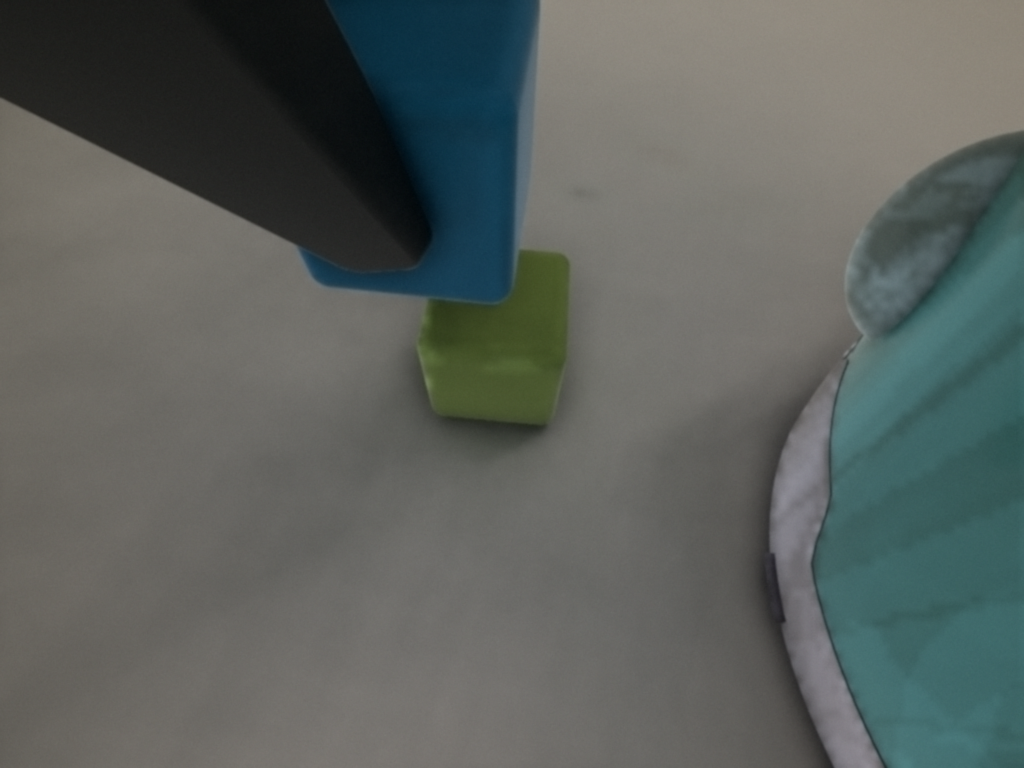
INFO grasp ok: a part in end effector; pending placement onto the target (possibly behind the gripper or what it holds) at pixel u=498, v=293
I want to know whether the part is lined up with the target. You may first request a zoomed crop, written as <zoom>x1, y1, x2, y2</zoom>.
<zoom>70, 0, 700, 630</zoom>
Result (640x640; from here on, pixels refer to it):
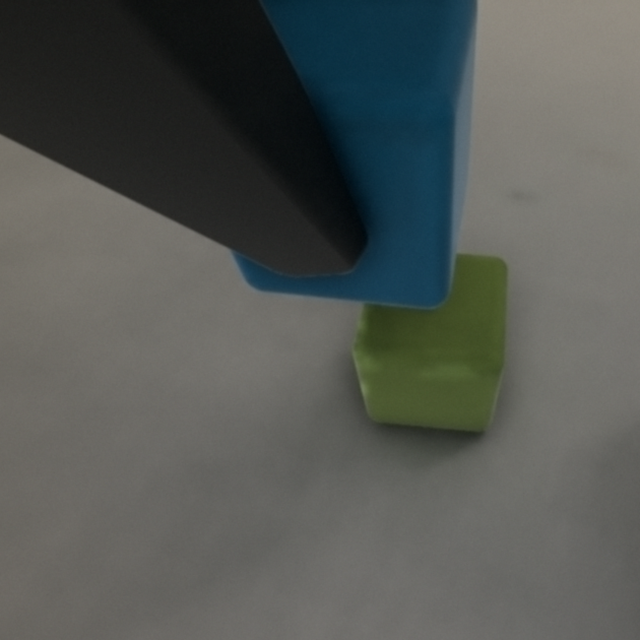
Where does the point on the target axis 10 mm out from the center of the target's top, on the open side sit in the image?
(435, 255)
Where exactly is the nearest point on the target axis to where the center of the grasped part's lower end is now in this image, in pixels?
(435, 212)
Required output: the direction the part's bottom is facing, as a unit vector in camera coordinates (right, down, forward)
[-0.02, 0.50, 0.86]
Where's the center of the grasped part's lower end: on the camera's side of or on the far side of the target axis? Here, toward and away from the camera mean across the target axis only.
camera's side
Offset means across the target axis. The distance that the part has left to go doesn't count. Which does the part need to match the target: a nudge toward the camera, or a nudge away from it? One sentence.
It needs a nudge away from the camera.
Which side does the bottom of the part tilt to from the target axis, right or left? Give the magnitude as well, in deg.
right, 1°
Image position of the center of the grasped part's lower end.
(366, 236)
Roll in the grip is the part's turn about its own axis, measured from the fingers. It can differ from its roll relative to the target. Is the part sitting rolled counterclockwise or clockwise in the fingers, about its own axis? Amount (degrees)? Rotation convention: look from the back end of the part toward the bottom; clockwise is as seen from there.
counterclockwise, 12°
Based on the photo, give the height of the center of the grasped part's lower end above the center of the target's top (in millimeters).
18.3 mm
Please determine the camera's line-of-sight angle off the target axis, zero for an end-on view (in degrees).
41°
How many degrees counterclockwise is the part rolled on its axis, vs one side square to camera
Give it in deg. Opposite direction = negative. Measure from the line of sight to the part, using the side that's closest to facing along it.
-18
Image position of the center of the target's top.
(435, 298)
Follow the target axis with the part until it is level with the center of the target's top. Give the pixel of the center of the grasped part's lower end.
(379, 320)
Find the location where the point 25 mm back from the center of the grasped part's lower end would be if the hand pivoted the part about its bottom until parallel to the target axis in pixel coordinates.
(334, 28)
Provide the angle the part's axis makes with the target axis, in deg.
1°
